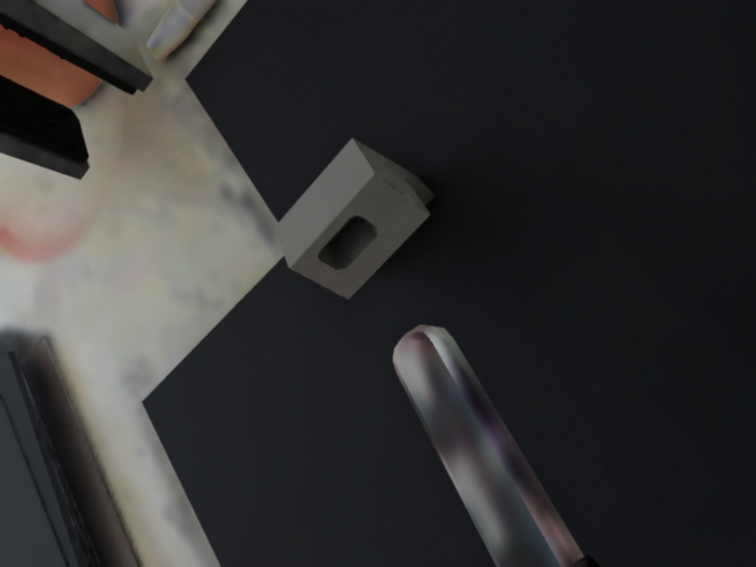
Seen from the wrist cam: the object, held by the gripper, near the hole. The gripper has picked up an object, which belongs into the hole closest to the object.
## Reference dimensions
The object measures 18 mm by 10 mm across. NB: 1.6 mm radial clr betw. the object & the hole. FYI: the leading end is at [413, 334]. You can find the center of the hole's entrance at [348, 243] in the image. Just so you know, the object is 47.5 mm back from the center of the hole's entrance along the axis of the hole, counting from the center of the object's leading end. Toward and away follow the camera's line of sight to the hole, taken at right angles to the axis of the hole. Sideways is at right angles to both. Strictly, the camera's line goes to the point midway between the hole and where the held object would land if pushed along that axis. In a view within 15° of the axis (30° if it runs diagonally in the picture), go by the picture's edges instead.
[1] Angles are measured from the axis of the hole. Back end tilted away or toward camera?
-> away
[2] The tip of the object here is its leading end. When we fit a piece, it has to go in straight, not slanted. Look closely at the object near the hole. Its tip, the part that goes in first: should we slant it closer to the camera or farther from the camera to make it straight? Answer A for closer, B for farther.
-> B
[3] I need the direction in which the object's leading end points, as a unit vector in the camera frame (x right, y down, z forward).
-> [-0.41, -0.75, 0.52]
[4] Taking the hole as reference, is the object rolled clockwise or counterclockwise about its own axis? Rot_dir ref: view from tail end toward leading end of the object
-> Counterclockwise
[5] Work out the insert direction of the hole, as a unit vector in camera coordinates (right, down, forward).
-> [-0.32, -0.61, 0.72]
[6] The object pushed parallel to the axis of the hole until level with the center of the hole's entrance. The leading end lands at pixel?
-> [363, 242]
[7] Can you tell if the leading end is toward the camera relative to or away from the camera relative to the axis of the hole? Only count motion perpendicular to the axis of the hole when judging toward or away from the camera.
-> Away
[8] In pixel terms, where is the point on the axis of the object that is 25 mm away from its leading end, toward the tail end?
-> [454, 408]
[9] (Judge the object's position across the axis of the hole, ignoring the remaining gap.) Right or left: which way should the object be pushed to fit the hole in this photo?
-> It should be pushed to the left.
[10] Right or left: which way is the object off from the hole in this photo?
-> It's off to the right.
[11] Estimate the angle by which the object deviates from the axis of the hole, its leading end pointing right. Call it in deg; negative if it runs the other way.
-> -1.3
